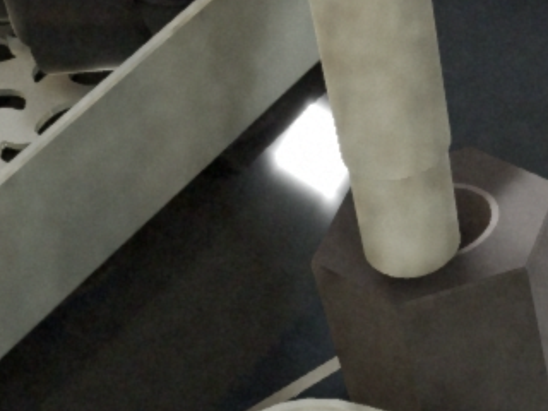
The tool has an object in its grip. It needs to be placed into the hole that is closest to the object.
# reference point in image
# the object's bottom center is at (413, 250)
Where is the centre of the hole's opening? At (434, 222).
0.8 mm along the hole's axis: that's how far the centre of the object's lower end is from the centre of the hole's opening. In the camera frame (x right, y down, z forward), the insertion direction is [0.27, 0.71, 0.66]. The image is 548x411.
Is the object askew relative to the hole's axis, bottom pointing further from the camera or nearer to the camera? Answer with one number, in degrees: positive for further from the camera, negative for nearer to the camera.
2

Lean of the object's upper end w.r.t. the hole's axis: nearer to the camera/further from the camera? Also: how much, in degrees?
2 degrees nearer

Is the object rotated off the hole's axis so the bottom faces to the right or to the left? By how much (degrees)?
3 degrees left
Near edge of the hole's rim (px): (442, 255)
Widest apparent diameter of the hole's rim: 116 px
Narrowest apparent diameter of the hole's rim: 67 px

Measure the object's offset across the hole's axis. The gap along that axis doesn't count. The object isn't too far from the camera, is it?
No, it isn't.
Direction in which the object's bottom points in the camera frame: [0.21, 0.69, 0.69]
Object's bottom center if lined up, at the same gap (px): (433, 217)
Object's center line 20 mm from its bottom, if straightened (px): (383, 126)
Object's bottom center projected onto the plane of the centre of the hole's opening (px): (414, 254)
